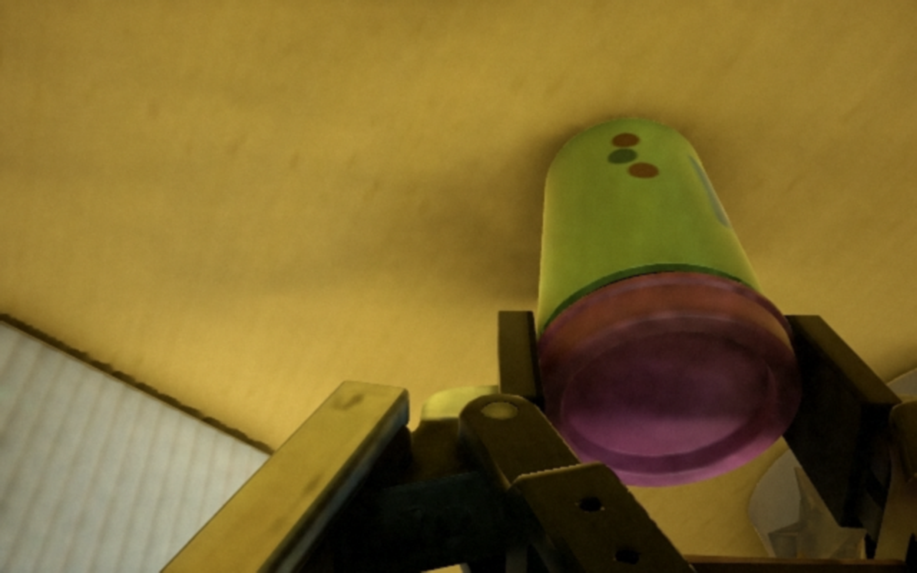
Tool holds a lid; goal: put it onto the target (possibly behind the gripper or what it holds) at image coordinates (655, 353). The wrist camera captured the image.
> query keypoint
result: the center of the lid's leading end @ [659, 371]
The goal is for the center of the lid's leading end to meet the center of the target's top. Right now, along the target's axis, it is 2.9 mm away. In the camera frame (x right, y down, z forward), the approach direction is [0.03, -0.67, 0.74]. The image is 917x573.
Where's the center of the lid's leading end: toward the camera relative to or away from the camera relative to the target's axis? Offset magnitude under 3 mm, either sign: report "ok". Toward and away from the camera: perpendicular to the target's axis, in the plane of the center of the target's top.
ok

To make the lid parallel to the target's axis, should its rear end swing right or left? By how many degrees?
Left, 1°

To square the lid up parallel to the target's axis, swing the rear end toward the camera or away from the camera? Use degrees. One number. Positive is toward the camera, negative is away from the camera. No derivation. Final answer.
-1
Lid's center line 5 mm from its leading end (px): [663, 391]
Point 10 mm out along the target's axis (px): [663, 394]
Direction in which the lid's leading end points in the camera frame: [0.02, -0.65, 0.76]
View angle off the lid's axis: 48°
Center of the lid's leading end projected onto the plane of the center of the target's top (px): [657, 360]
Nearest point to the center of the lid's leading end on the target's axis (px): [657, 365]
